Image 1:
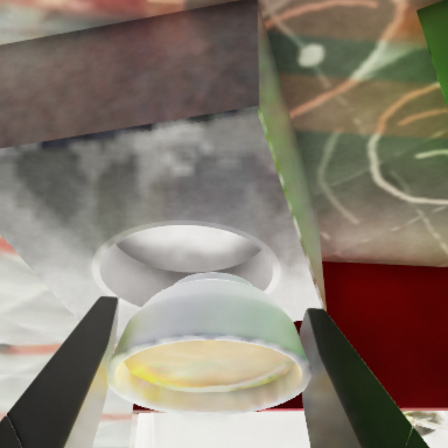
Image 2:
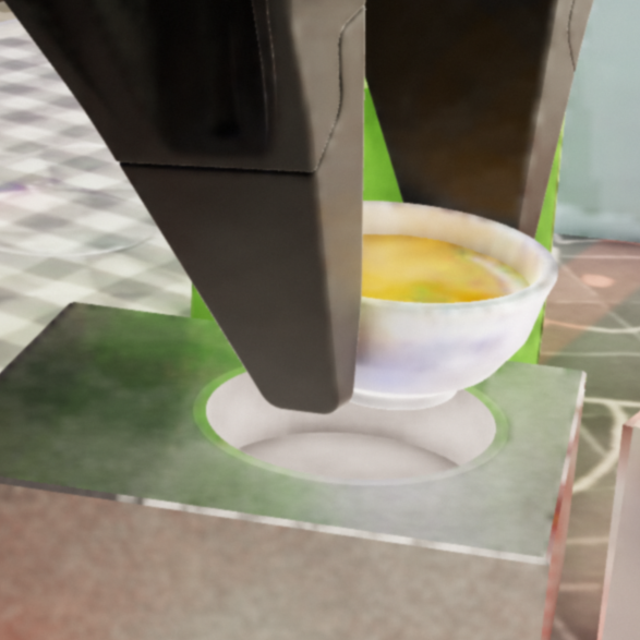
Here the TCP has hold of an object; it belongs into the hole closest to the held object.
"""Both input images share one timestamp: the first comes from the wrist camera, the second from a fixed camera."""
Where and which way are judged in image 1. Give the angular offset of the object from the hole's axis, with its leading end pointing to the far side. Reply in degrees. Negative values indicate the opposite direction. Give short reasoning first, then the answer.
If it were straight, the object would be seen about 62° from end-on
It's seen about 63° from end-on
Its back end leans 63 - 62 = 1° to the far side, so its leading end points to the near side
Answer: -1
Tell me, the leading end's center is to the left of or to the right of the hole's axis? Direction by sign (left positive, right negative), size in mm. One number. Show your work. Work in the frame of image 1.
Leading end at [213, 292], hole at [187, 274]
Gap along the axis ≈ 3.3 mm
Pushed straight in, it lands at [213, 279]
Its miss has a component of 26.8 px right
Scale that way ≈ 4.45 px/mm
Offset = 26.8 / 4.45 = 6.0 mm
Answer: -6.0
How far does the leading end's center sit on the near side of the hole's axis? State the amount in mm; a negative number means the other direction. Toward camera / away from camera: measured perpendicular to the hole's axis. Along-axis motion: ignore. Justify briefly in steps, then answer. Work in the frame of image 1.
Image 1: leading end at [213, 292], hole at [187, 274]
Image 2: leading end at [387, 381], hole at [351, 415]
Let g be the gap along the axis, d the offset away from image 1's camera, and s the offset to the right in image 1
s ≈ 6.0 mm
In image 1 it looks 3.8 mm out along the axis: 0.87 g + 0.49 d - 0.01 s = 3.8
In image 2 it looks 4.5 mm across the axis (right is positive): 0.89 d + 0.45 s = 4.5
Solving: g = 3.3 mm, d = 2.0 mm
Answer: -2.0
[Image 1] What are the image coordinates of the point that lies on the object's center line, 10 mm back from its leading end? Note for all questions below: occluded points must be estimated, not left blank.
[211, 337]
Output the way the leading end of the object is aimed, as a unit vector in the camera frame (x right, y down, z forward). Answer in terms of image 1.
[-0.03, -0.70, 0.72]
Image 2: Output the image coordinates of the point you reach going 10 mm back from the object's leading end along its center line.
[394, 312]
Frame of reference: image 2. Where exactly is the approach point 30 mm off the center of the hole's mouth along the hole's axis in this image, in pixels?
[368, 200]
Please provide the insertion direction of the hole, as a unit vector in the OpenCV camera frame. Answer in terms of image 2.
[-0.08, 0.94, 0.33]
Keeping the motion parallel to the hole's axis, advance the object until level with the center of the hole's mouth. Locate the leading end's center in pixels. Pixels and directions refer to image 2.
[385, 404]
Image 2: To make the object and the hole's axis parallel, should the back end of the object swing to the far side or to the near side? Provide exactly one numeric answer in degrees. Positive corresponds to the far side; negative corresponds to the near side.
0
